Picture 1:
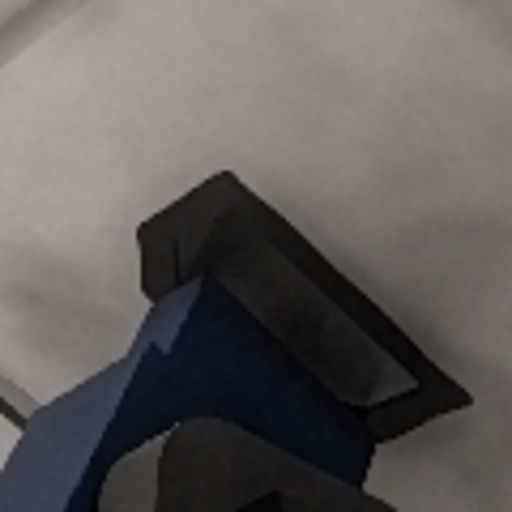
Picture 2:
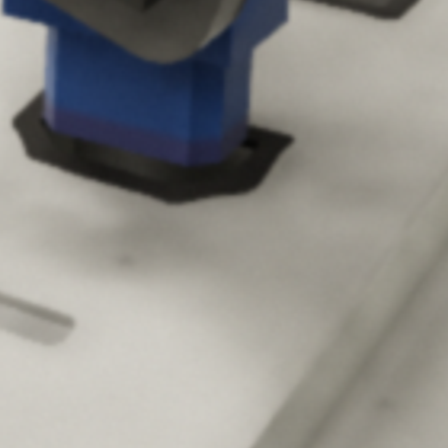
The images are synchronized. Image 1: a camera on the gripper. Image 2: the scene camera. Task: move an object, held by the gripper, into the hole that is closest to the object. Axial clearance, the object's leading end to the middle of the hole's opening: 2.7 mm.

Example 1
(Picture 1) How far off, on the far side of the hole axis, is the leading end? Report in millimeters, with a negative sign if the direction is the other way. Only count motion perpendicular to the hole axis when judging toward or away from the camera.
3

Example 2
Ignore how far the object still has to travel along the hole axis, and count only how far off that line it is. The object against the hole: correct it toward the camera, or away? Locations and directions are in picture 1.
toward the camera

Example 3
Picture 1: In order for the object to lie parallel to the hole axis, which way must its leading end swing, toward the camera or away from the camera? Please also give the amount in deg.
toward, 7 degrees

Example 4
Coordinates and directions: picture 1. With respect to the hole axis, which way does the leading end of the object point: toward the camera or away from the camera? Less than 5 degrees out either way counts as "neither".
away

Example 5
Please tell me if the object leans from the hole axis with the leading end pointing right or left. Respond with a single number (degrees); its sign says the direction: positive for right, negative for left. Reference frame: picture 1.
-1
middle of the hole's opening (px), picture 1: (279, 322)
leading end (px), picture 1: (256, 377)
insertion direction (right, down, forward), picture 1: [0.37, -0.64, 0.67]
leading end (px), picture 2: (139, 131)
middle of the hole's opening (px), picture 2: (137, 140)
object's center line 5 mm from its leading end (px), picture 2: (141, 77)
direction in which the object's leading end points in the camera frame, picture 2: [0.00, 0.96, 0.27]
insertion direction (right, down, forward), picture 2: [0.02, 0.93, 0.38]
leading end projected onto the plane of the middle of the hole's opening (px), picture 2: (138, 158)
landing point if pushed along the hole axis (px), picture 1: (269, 348)

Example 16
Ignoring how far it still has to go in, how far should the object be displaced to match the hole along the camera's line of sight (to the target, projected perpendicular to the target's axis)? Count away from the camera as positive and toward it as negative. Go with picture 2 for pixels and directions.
+3 mm

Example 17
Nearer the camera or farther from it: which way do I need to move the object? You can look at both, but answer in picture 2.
Farther from it.
